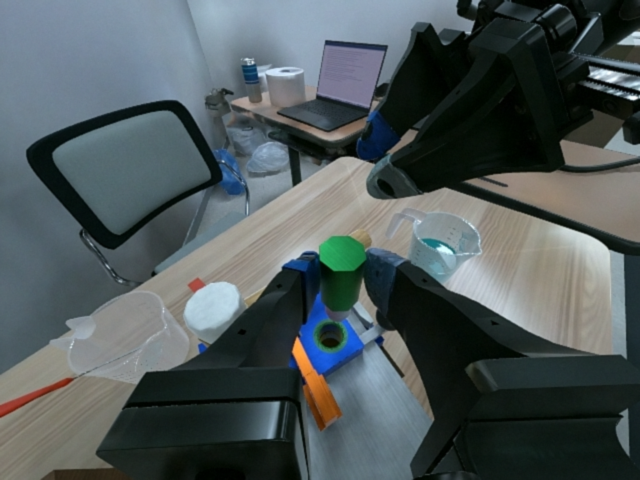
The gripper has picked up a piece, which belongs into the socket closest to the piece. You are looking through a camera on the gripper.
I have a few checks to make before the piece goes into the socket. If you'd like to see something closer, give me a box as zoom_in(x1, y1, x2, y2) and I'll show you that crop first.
zoom_in(260, 220, 410, 370)
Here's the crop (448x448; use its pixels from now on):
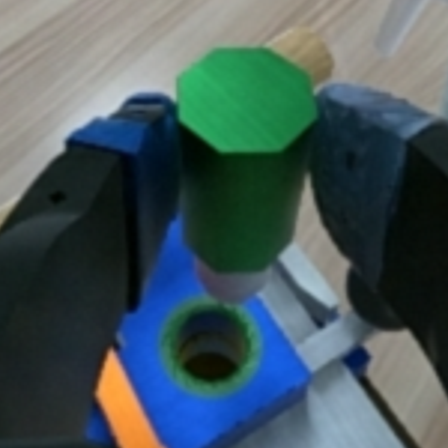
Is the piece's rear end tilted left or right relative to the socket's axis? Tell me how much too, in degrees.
right, 1°
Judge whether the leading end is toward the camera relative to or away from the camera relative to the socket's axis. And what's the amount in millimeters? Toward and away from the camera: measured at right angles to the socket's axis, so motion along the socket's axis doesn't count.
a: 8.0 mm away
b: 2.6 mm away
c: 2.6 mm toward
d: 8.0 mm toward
b
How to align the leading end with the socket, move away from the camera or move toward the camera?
toward
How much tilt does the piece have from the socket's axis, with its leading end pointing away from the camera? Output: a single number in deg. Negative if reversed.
+1
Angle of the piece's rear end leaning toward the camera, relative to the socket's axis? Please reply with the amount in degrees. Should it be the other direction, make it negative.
+1
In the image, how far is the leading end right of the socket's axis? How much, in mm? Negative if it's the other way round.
+4.8
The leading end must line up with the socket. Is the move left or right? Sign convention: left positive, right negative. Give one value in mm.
+4.8
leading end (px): x=231, y=274
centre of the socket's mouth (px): x=210, y=343
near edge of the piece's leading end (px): x=231, y=307
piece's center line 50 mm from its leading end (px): x=241, y=145
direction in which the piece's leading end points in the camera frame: [0.02, 0.68, 0.73]
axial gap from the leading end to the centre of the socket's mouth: 33.1 mm
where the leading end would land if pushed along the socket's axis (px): x=228, y=334
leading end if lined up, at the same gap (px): x=210, y=285
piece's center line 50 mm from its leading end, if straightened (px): x=237, y=141
